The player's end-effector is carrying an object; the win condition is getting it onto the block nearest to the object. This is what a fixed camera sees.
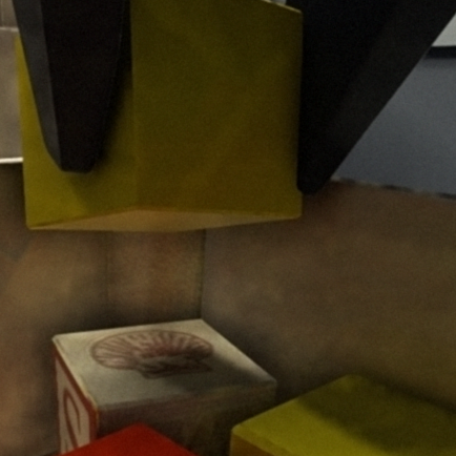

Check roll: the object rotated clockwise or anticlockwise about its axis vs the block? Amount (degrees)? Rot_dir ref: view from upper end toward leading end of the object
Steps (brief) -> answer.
Across its leading end, its midline runs from (73, 220) to (232, 225)
Matched to the block, that would run from (62, 223) to (248, 223)
So it's rolled about 17° anticlockwise
So: Anticlockwise, 17 deg
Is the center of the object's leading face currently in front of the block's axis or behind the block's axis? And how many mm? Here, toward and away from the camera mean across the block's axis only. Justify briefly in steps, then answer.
Leading end at (160, 223), block at (157, 355)
Gap along the axis ≈ 22.3 mm
Pushed straight on, it lands at (156, 362)
Its miss has a component of 7.2 px toward the viewer
Scale that way ≈ 2.47 px/mm
Offset = 7.2 / 2.47 = 2.9 mm
So: In front, 2.9 mm
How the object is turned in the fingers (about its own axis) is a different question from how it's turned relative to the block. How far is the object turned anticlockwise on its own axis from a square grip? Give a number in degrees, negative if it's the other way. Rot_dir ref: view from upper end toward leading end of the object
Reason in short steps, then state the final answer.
Across its leading end, its midline runs from (73, 220) to (232, 225)
Square in the fingers, that would run from (63, 222) to (245, 223)
So it's rolled about 14° anticlockwise
So: +14
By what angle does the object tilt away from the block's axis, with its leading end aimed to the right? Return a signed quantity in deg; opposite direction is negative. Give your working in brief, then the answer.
Leading end at (160, 223)
20 mm back along its center line: (155, 78)
If it were straight, that would be at (163, 71)
The difference has a component of 7.9 px to the left
At about 7.31 px/mm, that's 7.9 / 7.31 = 1.1 mm
Its upper end leans asin(1.1 / 20) = 3° that way, so its leading end points to the right
So: +3
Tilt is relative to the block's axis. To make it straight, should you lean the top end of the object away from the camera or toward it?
toward
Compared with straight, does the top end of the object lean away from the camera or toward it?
away
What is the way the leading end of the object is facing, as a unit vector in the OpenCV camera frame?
[0.03, 0.99, 0.16]
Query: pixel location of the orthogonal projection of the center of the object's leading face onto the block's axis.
(160, 219)
